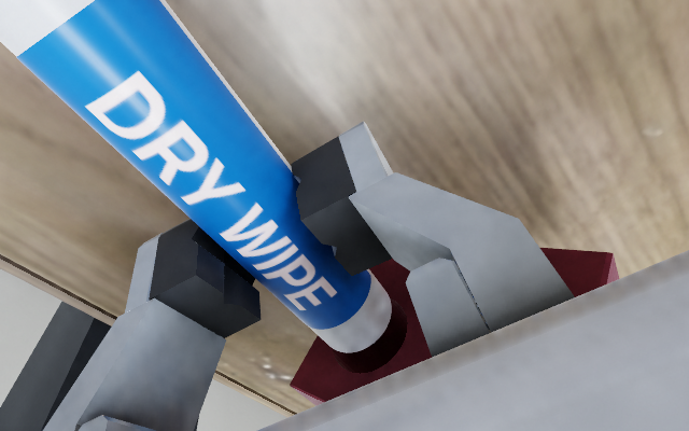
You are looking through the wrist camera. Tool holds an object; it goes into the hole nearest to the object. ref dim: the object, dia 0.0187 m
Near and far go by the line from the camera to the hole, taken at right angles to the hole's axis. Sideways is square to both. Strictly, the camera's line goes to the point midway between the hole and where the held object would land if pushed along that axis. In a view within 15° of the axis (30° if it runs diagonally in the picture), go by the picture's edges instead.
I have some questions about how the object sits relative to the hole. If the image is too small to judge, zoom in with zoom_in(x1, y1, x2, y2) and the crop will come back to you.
zoom_in(70, 61, 440, 431)
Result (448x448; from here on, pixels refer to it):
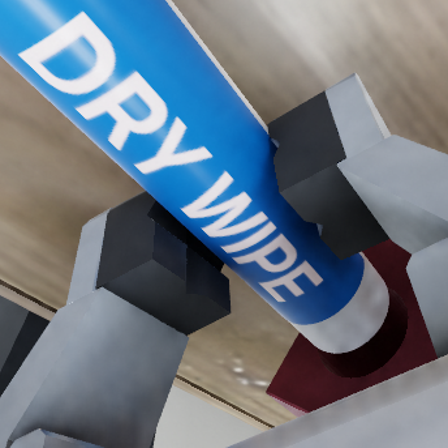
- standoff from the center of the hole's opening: 7 mm
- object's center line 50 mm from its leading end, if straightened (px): (176, 125)
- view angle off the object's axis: 41 degrees
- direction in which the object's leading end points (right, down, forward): [0.46, 0.64, 0.61]
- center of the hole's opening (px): (361, 328)
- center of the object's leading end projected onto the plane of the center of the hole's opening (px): (362, 326)
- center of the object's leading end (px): (347, 309)
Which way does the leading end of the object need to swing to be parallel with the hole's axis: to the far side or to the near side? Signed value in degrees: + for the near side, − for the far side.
4
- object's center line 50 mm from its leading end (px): (185, 130)
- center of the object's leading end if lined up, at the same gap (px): (345, 311)
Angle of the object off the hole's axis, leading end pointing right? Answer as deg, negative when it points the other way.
0
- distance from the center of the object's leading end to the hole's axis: 0 mm
